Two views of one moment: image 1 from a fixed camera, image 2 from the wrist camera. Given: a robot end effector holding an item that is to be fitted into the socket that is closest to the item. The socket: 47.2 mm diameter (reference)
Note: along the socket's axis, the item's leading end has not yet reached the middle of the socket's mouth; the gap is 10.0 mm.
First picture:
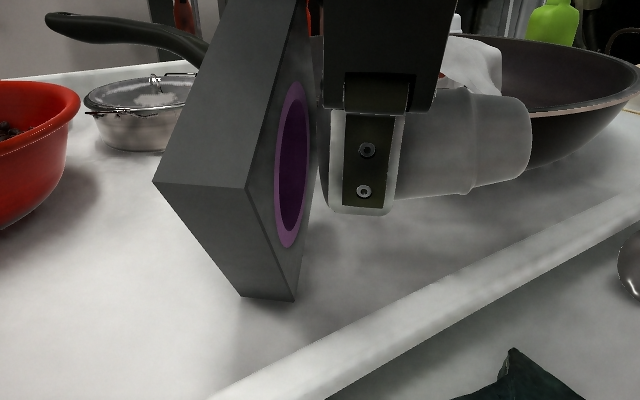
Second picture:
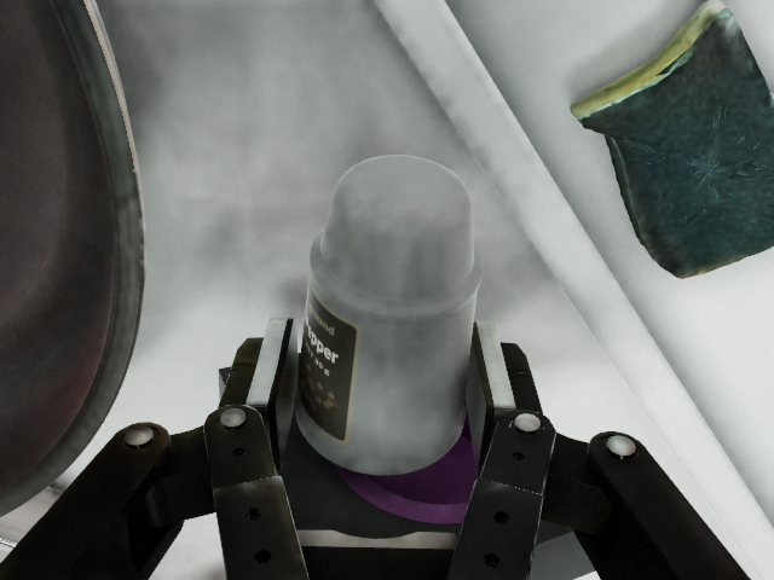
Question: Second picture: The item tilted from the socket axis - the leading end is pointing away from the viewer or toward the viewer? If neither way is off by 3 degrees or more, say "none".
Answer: away
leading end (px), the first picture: (328, 150)
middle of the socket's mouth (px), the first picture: (295, 166)
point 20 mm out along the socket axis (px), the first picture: (350, 169)
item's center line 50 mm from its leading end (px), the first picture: (462, 141)
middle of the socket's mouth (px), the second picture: (431, 436)
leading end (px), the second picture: (380, 404)
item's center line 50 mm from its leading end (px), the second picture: (396, 259)
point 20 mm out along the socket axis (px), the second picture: (440, 381)
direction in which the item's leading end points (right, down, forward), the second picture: [-0.08, 0.76, 0.65]
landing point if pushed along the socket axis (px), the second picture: (376, 431)
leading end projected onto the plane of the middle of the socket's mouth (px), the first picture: (303, 148)
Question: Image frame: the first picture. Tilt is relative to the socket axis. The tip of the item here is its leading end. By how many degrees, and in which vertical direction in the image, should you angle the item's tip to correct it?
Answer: 7° up
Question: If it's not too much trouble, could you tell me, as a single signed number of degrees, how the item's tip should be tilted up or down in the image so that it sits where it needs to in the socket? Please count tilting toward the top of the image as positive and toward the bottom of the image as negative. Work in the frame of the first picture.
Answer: +7°
